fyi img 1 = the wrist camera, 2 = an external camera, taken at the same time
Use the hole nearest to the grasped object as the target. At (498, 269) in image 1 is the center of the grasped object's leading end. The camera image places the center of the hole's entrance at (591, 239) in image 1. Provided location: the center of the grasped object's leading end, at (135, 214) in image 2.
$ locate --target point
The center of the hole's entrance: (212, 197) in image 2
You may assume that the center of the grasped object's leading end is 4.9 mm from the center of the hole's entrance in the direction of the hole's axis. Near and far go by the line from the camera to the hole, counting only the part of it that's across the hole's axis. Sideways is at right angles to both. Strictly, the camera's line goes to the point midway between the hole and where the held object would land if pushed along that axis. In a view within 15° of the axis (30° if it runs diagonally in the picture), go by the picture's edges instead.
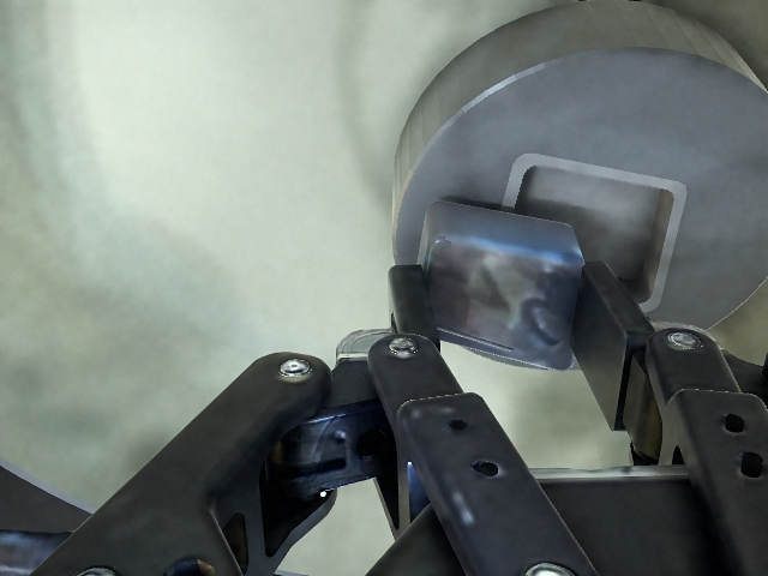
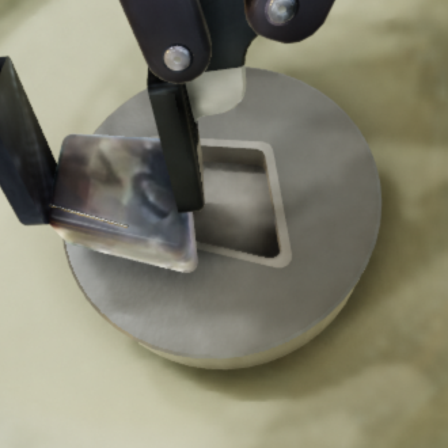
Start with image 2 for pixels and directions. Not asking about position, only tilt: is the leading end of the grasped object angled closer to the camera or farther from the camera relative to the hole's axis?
closer
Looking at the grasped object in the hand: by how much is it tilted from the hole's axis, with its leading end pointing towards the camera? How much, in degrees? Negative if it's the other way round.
2.7
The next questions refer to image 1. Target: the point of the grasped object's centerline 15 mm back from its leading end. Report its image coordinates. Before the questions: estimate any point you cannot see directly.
(506, 309)
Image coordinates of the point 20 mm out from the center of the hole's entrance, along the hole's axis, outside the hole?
(608, 295)
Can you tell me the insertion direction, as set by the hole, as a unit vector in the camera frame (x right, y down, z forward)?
[0.02, -0.67, 0.74]
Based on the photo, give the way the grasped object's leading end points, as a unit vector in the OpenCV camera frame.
[0.01, -0.63, 0.78]
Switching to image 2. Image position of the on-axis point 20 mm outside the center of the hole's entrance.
(202, 162)
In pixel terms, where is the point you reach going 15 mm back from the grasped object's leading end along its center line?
(120, 188)
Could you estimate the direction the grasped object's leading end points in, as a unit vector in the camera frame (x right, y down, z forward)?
[0.16, 0.36, 0.92]
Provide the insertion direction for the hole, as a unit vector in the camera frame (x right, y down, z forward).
[0.17, 0.31, 0.94]
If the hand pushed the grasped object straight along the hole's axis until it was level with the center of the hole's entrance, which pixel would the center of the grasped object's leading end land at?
(140, 221)
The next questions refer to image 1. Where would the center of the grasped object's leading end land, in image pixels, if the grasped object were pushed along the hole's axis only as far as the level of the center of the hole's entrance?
(496, 256)
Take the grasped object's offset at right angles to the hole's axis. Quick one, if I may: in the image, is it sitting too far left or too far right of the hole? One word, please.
left
